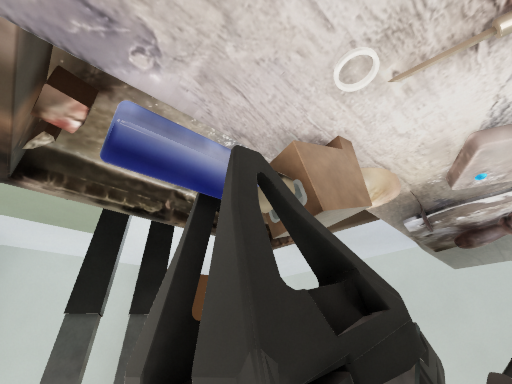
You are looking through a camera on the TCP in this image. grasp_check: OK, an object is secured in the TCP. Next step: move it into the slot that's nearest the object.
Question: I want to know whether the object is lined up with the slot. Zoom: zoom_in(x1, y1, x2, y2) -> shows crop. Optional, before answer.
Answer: zoom_in(70, 70, 320, 320)
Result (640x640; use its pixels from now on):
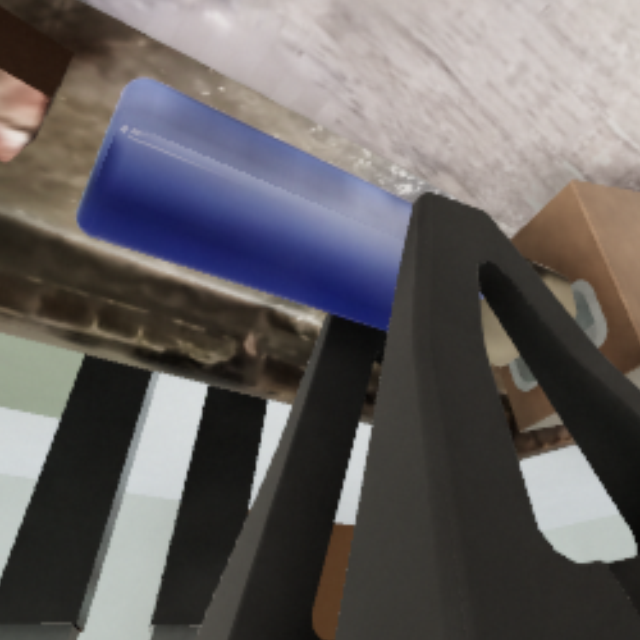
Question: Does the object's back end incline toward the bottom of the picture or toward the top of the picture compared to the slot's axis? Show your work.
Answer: Leading end at (536,323)
50 mm back along its center line: (312,232)
If it were straight, that would be at (301,331)
The difference has a component of 99.8 px toward the top of the picture
At about 6.38 px/mm, that's 99.8 / 6.38 = 15.6 mm
Its back end leans asin(15.6 / 50) = 18° that way, so its leading end points toward the bottom of the picture
So: up
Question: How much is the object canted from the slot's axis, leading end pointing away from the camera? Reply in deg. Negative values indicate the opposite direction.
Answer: 0
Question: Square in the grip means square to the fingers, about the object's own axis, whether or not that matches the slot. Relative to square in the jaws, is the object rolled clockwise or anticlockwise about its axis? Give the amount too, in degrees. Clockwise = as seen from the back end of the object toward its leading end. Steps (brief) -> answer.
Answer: Across its leading end, its midline runs from (499,349) to (577,295)
Square in the fingers, that would run from (499,348) to (577,296)
So it's rolled about 1° anticlockwise
So: 1 deg anticlockwise
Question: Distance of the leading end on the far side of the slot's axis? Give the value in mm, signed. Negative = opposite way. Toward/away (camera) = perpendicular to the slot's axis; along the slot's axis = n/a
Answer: -0.9
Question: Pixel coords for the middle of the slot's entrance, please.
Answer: (550,338)
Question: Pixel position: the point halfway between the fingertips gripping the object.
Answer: (409,248)
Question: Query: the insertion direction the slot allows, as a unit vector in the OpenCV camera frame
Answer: [0.79, -0.01, 0.62]
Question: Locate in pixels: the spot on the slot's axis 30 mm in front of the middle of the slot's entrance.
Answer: (433,344)
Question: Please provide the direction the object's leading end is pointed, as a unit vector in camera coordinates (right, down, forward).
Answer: [0.77, 0.30, 0.57]
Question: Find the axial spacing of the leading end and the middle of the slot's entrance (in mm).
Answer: 4.8
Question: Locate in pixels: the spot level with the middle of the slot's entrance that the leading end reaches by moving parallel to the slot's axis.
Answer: (552,323)
